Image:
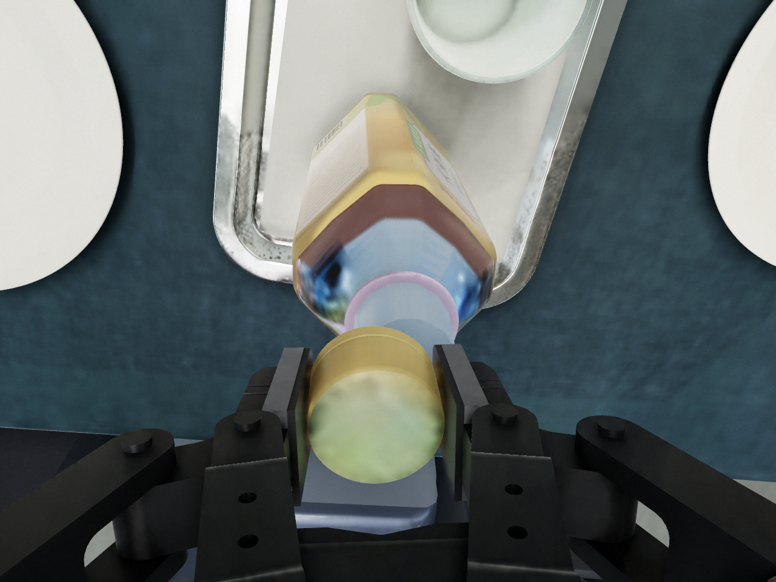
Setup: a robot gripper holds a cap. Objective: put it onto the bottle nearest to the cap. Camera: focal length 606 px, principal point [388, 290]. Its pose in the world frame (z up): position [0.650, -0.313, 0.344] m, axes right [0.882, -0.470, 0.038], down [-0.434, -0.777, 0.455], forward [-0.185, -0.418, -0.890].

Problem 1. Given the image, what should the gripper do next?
Swing the cap's tail end 5.0° away from the camera, pivoting on its leading end. Shift the cap 9.3 mm right. Then push it straight on.
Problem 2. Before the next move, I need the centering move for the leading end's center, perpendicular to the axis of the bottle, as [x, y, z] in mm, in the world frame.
[8.5, -3.8, 0.0]
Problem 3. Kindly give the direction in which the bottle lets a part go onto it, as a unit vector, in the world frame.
[0.00, 0.00, -1.00]
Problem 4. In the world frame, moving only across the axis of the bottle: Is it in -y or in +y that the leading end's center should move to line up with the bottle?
-y
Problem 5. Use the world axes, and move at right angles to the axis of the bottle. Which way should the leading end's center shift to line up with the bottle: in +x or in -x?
+x
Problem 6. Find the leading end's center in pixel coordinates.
[372, 381]
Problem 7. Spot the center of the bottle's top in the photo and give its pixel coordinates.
[406, 362]
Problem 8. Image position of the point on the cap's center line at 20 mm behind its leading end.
[375, 427]
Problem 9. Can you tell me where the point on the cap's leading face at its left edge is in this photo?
[310, 387]
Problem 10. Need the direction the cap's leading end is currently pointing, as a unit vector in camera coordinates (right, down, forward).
[-0.05, -0.38, 0.93]
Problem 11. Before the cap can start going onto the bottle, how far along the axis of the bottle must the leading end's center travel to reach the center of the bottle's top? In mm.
7.7 mm
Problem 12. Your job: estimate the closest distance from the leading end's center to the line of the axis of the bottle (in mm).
9.3 mm
